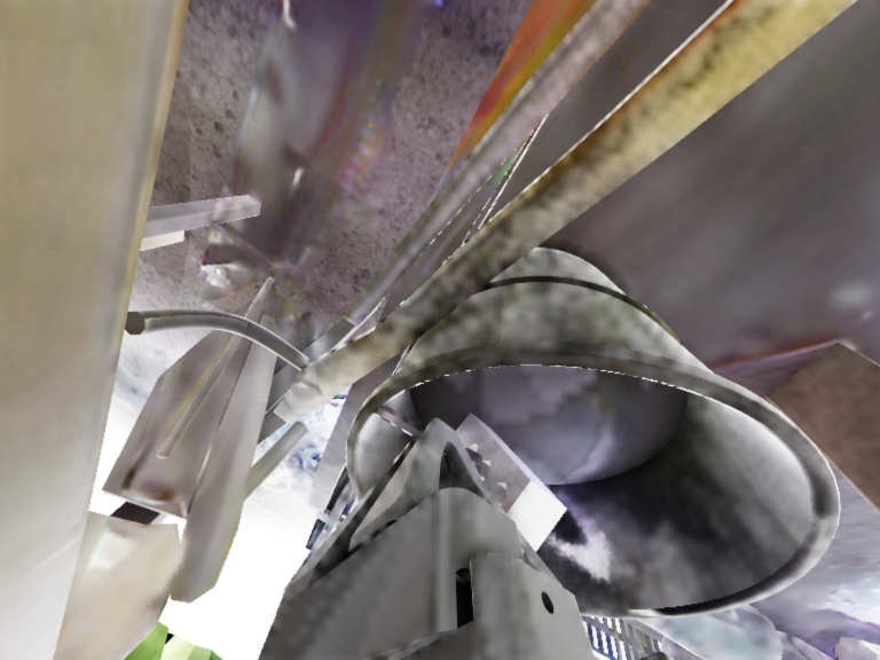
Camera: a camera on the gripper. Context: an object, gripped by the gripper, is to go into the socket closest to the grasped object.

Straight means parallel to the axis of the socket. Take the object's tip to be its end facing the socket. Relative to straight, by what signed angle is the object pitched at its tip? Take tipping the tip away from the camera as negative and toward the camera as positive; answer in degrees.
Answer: -11°
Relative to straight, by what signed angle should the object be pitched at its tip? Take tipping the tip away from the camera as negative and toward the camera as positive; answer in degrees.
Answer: +11°
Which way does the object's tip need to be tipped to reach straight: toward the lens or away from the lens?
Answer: Toward the lens, by 11°.
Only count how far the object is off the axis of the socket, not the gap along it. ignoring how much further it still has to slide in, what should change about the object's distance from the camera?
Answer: make it farther
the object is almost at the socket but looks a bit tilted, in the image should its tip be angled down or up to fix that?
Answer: its tip should be angled down.
